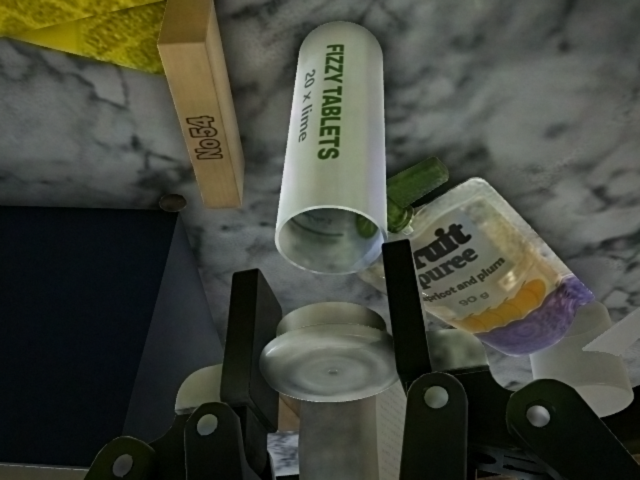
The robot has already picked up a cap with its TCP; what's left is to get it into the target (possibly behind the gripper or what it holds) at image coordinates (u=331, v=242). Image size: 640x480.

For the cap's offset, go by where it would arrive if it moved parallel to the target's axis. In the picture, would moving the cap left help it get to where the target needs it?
Yes

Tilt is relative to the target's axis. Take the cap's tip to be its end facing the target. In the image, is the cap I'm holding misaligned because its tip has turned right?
No

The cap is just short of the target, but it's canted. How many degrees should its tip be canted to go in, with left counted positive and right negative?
-4°

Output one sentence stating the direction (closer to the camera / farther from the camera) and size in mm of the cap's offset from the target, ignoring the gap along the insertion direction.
The cap is 7 mm farther from the camera.

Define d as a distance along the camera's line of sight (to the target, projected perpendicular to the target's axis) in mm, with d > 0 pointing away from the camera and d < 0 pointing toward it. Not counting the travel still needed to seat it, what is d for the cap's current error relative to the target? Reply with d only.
7

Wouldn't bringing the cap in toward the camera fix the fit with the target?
Yes
